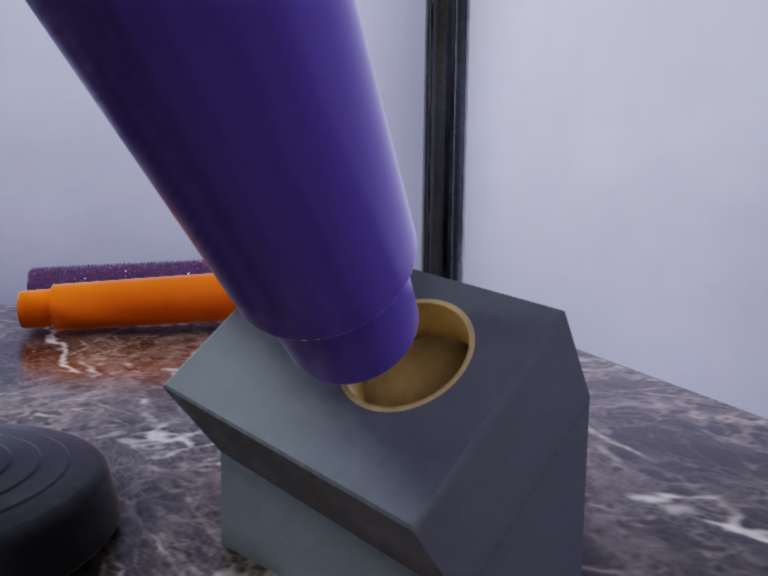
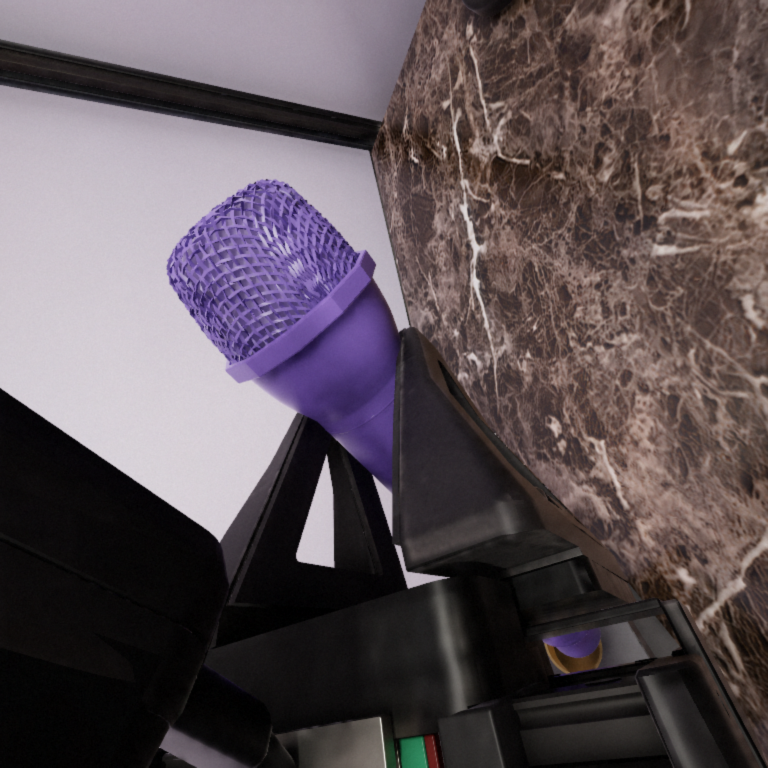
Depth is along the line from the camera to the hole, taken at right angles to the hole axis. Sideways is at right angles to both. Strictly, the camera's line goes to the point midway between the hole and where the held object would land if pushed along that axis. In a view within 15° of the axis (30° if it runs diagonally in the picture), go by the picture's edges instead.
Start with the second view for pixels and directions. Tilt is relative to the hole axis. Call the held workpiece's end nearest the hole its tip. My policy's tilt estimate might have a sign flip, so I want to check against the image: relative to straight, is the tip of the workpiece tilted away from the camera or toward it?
The tip is tilted toward the camera.
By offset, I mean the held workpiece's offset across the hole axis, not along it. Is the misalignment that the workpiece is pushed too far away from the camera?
No
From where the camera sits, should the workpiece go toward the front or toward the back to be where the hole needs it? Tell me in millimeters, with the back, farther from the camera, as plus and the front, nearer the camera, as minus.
+4.7 mm
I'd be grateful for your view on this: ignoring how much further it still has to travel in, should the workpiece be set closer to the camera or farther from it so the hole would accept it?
farther
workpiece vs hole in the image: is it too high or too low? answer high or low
high
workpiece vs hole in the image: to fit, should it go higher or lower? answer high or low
low
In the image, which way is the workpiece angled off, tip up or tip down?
Tip down
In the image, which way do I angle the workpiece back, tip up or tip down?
Tip up
